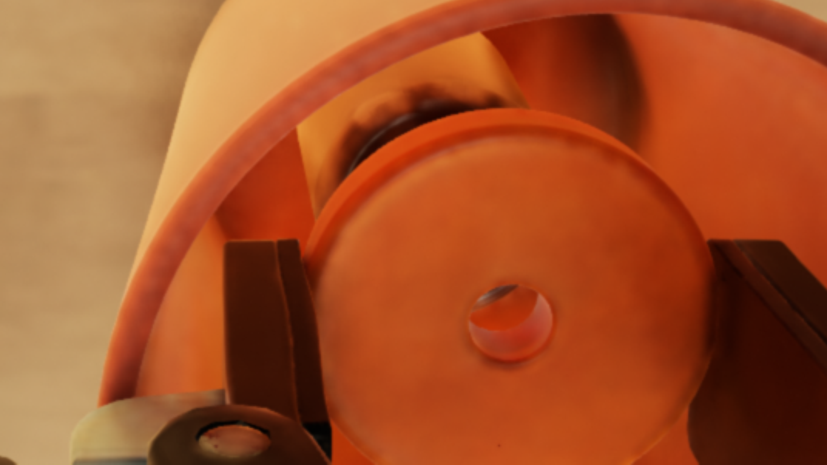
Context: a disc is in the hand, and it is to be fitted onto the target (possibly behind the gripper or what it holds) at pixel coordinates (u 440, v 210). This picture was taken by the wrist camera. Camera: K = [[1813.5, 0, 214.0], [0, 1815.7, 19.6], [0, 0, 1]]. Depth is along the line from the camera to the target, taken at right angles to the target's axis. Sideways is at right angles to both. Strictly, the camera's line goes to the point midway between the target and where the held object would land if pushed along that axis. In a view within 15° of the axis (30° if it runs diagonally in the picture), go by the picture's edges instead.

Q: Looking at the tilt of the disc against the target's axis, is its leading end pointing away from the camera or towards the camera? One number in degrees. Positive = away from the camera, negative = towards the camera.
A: +1

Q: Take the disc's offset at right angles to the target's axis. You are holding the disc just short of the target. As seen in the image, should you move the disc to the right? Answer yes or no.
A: No

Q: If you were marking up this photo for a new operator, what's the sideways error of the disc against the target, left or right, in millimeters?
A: Right, 2.0 mm

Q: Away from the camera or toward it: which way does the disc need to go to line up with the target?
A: away

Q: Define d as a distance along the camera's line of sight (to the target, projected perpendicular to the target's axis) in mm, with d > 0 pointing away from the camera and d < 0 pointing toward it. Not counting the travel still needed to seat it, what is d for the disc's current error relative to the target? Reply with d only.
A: -2.3

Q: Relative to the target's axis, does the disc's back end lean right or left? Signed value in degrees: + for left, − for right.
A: -1

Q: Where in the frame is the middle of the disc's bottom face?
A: (496, 291)

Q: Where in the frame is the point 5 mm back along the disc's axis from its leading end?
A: (507, 313)

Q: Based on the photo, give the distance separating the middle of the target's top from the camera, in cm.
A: 19.9 cm

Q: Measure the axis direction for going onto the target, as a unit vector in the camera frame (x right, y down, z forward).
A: [-0.03, -0.27, 0.96]

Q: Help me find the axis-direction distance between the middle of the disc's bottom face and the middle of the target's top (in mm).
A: 27.3 mm

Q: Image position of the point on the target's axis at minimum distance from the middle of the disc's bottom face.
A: (484, 319)

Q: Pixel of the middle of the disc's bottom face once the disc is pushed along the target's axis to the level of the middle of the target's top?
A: (450, 185)
